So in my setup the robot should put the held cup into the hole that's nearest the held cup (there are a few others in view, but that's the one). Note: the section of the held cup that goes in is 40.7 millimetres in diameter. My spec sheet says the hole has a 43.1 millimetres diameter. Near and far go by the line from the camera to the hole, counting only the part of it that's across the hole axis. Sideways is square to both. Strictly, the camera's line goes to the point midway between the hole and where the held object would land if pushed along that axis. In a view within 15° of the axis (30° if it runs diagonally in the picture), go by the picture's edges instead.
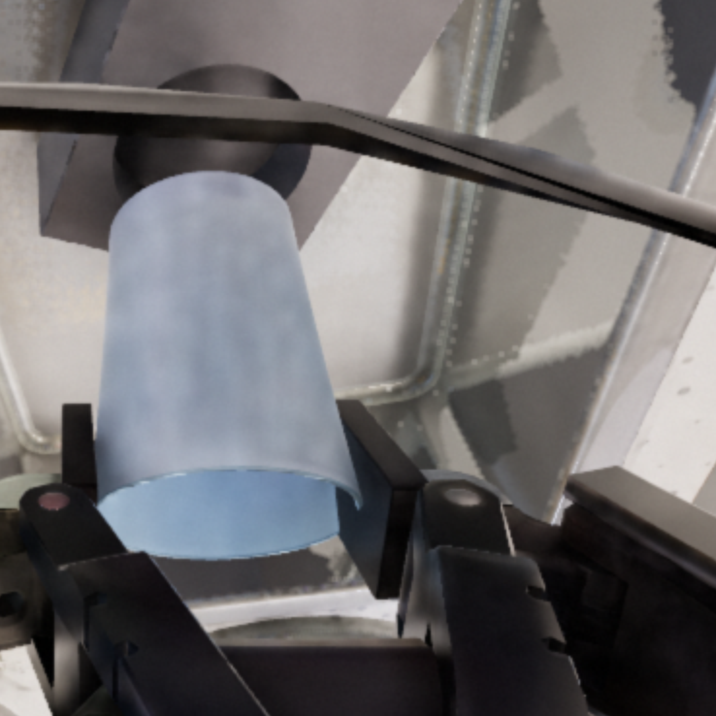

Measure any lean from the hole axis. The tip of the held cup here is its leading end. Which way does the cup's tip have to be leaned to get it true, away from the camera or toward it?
Away
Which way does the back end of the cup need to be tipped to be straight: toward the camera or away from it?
The back end needs to be tipped toward the camera.
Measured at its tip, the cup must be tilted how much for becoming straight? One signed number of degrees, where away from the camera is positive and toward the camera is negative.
+13.3°
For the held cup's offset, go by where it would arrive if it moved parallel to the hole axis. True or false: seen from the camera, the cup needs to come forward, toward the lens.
True
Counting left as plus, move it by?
-6.5 mm
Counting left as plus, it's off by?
6.5 mm
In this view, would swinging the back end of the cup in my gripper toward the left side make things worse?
Yes
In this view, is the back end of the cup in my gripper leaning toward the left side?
Yes
